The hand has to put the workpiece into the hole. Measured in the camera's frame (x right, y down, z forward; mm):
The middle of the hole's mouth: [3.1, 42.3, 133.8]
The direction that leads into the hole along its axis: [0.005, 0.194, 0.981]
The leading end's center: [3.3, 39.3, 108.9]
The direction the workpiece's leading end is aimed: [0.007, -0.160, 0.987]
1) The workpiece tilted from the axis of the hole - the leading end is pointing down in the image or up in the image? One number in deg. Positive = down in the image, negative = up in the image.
-20

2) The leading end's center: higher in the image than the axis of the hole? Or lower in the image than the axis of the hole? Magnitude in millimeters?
Lower, 1.9 mm

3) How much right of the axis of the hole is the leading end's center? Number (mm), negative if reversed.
+0.3
